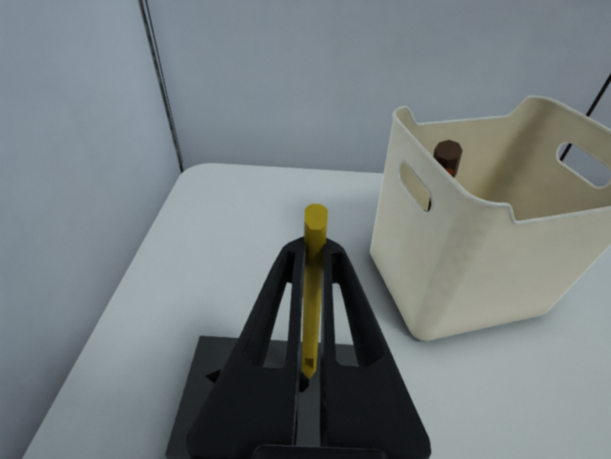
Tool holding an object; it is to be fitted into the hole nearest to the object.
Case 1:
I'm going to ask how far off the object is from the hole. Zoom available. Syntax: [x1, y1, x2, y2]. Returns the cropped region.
[250, 330, 350, 430]
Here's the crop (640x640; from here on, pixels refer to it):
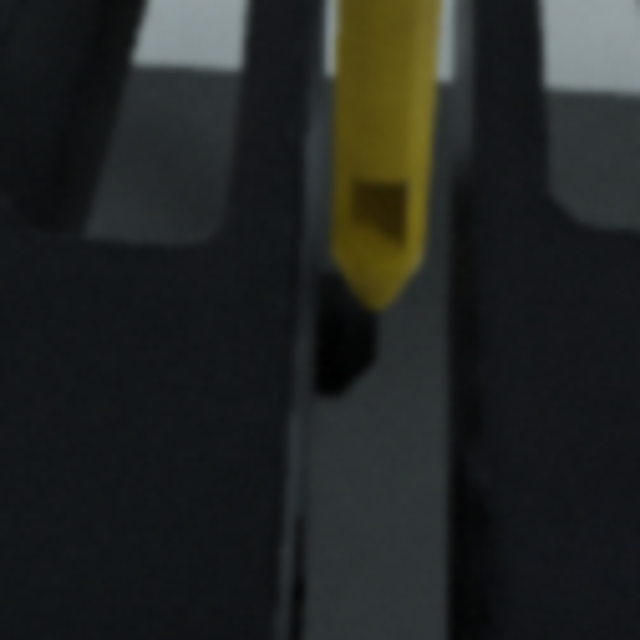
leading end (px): [375, 295]
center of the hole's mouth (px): [315, 331]
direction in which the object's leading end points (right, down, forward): [-0.01, 0.73, 0.69]
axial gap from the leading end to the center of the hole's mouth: 7.9 mm
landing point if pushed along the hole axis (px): [371, 337]
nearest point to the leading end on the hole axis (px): [317, 288]
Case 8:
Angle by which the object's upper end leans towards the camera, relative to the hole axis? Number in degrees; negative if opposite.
0.6
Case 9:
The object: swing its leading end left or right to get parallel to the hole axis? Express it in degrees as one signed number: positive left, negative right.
1.0
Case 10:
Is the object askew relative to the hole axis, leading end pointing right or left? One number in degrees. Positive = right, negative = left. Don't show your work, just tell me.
1.0
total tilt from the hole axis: 1.2°
